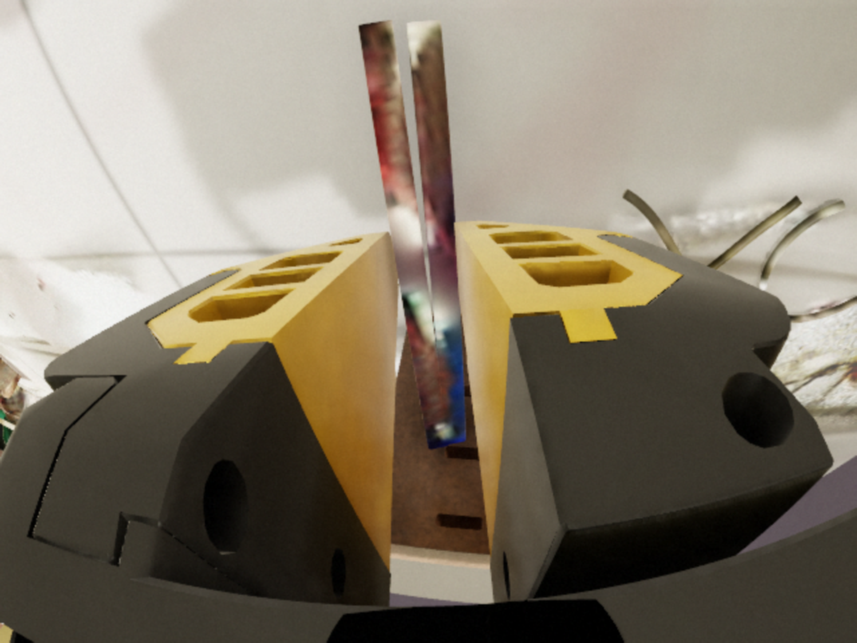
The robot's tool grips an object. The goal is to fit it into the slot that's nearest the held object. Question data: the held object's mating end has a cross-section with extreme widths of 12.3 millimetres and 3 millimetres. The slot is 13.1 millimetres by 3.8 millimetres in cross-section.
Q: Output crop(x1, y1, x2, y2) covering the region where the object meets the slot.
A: crop(370, 320, 530, 480)
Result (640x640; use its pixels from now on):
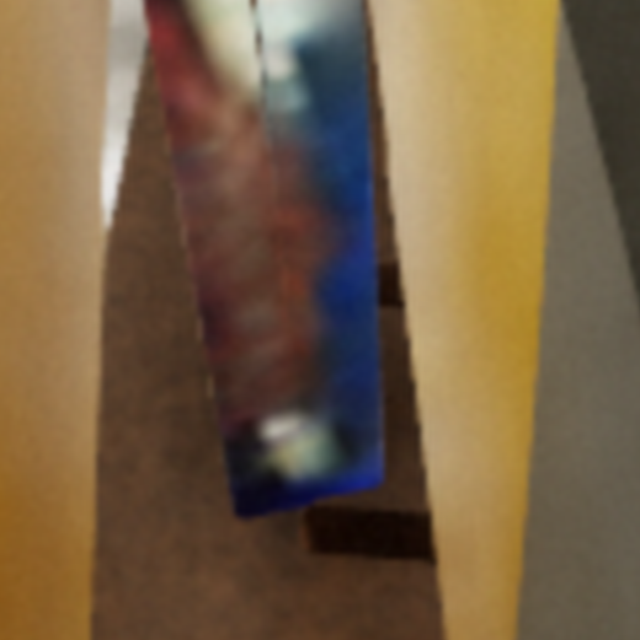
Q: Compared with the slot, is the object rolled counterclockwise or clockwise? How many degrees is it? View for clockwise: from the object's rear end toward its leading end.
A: 19 degrees counterclockwise
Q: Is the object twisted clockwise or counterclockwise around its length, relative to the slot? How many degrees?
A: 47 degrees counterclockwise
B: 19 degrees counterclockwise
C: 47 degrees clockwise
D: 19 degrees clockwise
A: B
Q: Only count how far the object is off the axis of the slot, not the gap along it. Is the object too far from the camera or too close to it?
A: Too far from the camera, by 2 mm.
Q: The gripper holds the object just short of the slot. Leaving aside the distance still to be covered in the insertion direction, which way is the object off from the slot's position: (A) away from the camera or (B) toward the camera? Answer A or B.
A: A
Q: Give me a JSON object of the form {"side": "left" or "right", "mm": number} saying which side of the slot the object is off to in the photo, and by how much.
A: {"side": "left", "mm": 6}
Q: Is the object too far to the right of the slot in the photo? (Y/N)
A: N
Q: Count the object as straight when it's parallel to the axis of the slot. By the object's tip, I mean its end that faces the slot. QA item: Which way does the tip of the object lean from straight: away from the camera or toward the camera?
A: The tip leans 19° toward the camera.
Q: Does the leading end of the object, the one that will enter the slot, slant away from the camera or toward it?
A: toward
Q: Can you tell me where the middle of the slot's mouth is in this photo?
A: [389, 534]
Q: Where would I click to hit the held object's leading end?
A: [307, 491]
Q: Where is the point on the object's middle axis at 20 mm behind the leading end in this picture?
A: [285, 287]
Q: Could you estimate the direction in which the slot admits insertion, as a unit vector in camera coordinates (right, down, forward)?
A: [0.09, 0.61, 0.79]
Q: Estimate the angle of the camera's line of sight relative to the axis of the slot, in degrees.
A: 20
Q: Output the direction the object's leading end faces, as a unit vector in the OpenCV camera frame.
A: [0.10, 0.83, 0.55]
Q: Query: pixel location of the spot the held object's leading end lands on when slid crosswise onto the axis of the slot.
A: [388, 512]
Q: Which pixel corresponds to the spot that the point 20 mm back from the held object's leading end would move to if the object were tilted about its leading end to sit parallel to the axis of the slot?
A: [288, 371]
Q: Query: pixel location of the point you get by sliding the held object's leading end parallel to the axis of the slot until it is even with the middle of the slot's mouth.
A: [311, 514]
